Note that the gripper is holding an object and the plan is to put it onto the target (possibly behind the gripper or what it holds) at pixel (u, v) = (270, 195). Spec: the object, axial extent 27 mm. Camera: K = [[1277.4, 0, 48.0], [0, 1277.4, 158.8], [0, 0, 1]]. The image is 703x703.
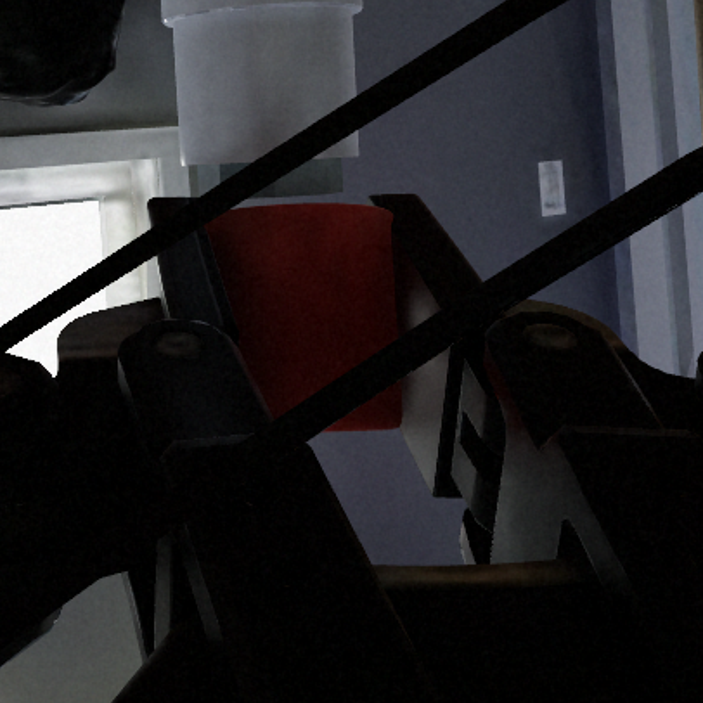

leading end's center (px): (287, 219)
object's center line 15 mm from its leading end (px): (294, 337)
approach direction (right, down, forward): [-0.05, -1.00, 0.01]
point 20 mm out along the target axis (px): (278, 345)
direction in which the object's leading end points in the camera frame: [-0.02, -0.98, 0.20]
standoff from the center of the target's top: 0.003 m
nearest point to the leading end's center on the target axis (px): (271, 217)
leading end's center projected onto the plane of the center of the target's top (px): (286, 196)
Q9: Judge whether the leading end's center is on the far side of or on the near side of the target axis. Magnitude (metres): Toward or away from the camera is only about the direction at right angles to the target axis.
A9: Can't tell exactly from this view: somewhere between 0.016 m to the near side and 0.014 m to the far side. A closer look or another angle would help.
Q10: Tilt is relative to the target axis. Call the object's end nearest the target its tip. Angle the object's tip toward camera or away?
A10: toward
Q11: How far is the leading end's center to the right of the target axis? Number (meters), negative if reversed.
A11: +0.002
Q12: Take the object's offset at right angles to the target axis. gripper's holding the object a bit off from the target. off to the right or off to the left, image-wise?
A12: to the right
